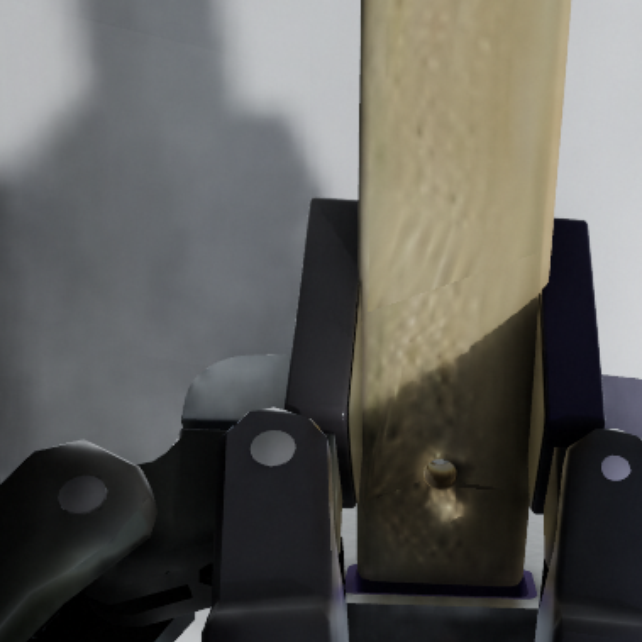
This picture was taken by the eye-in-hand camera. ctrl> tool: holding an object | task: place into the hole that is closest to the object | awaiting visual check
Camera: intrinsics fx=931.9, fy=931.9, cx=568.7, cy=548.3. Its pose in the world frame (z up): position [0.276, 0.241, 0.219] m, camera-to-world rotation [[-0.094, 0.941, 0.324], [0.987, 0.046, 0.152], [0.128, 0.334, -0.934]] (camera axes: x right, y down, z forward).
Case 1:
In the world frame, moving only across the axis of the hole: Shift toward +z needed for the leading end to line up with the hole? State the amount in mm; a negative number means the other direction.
+0.4
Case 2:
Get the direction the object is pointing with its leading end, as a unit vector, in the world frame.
[0.99, 0.00, -0.14]
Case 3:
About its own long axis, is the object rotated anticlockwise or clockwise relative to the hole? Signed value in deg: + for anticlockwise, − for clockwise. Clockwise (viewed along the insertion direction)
0
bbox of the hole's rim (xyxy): [350, 564, 529, 598]
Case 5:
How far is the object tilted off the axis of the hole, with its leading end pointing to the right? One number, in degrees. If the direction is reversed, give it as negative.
0
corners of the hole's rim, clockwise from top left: (357, 564), (523, 570), (529, 598), (350, 592)
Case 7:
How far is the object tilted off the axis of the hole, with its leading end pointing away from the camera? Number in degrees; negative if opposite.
+8
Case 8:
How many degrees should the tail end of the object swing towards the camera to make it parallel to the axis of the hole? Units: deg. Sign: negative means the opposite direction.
-8
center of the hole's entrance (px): (441, 581)
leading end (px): (441, 572)
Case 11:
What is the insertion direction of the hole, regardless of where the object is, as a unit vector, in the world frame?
[1.00, 0.00, 0.00]
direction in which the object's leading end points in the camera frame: [-0.11, 0.89, 0.45]
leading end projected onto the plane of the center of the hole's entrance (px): (440, 579)
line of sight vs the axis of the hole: 69 degrees
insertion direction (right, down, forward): [-0.09, 0.94, 0.32]
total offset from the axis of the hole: 0.5 mm
